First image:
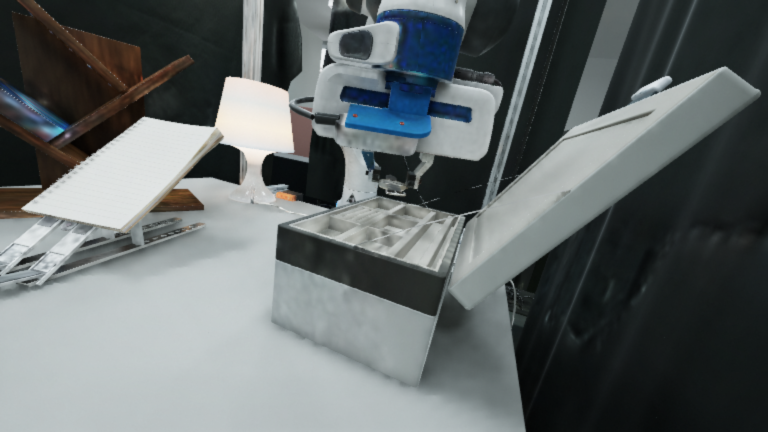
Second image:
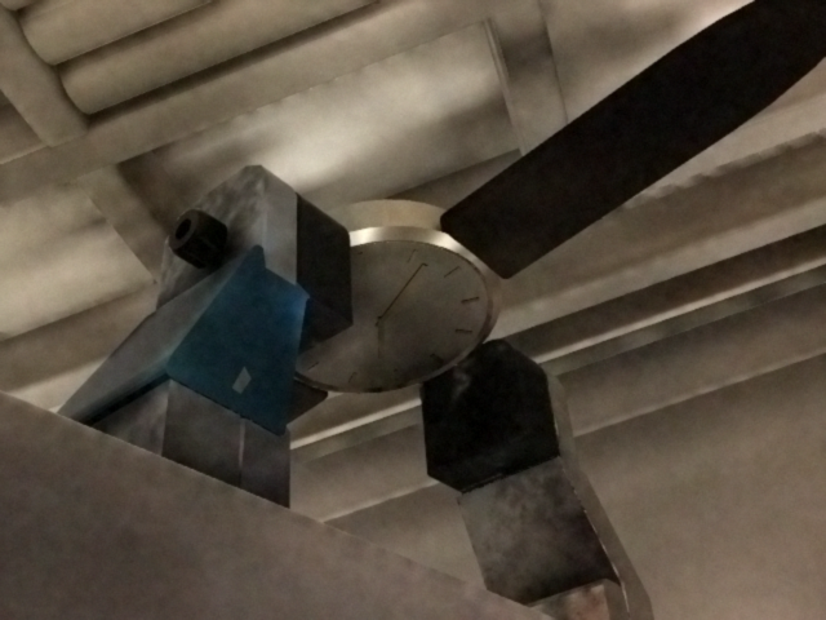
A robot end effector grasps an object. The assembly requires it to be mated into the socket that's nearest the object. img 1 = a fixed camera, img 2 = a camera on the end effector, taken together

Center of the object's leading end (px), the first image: x=391, y=188
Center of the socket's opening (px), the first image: x=396, y=222
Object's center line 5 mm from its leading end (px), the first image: x=392, y=184
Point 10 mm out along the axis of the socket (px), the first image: x=398, y=215
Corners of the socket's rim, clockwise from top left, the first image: x=370, y=224, x=389, y=214, x=419, y=221, x=406, y=234
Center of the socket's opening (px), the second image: x=346, y=184
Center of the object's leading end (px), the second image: x=373, y=281
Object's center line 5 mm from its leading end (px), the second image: x=378, y=307
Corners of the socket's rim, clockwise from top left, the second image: x=116, y=164, x=493, y=18, x=544, y=201, x=229, y=316
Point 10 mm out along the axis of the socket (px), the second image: x=354, y=220
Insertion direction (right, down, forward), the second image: [-0.19, -0.73, 0.65]
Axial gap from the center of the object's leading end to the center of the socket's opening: 41.1 mm
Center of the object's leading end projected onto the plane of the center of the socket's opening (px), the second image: x=334, y=112
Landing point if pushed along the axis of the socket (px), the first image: x=386, y=219
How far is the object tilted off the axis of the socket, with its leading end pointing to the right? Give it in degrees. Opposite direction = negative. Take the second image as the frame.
2
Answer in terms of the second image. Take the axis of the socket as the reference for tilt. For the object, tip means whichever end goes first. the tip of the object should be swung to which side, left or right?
left
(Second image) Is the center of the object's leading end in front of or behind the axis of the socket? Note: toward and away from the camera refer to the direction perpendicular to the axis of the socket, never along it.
In front
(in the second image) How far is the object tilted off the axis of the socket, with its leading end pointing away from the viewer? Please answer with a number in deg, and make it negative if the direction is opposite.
0
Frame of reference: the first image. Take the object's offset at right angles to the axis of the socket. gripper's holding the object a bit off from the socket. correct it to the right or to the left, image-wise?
to the right
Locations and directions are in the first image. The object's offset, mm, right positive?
-14.4 mm
